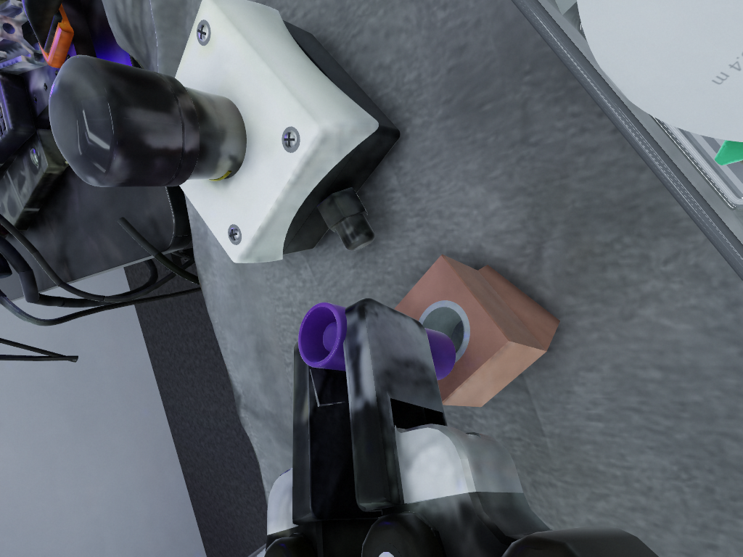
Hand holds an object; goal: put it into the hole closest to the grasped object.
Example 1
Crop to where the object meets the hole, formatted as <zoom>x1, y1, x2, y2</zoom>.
<zoom>240, 217, 580, 557</zoom>
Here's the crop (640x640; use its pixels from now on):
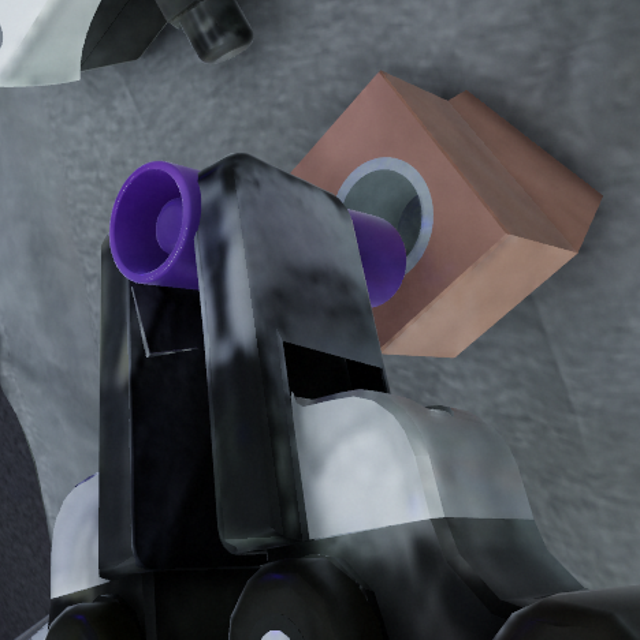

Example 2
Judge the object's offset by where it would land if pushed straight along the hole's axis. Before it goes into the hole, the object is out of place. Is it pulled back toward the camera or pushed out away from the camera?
Pulled back

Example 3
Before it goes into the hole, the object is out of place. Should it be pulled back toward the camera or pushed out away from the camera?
Pushed out

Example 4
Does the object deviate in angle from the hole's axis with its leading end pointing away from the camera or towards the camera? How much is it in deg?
5 degrees away

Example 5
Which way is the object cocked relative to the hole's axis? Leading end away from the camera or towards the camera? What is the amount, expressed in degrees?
5 degrees away

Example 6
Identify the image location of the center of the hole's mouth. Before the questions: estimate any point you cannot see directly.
(378, 219)

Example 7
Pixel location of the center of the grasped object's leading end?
(366, 261)

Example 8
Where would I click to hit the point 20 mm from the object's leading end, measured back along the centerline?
(285, 246)

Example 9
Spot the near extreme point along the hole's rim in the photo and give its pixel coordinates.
(420, 227)

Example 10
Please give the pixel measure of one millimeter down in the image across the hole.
5.8

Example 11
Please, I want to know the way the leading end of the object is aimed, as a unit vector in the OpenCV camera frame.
[0.67, 0.24, 0.70]

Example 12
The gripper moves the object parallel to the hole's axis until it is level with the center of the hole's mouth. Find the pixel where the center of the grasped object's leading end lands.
(407, 268)

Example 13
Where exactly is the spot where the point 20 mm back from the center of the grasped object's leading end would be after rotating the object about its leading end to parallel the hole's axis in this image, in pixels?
(275, 244)

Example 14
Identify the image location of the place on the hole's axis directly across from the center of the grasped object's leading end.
(339, 209)
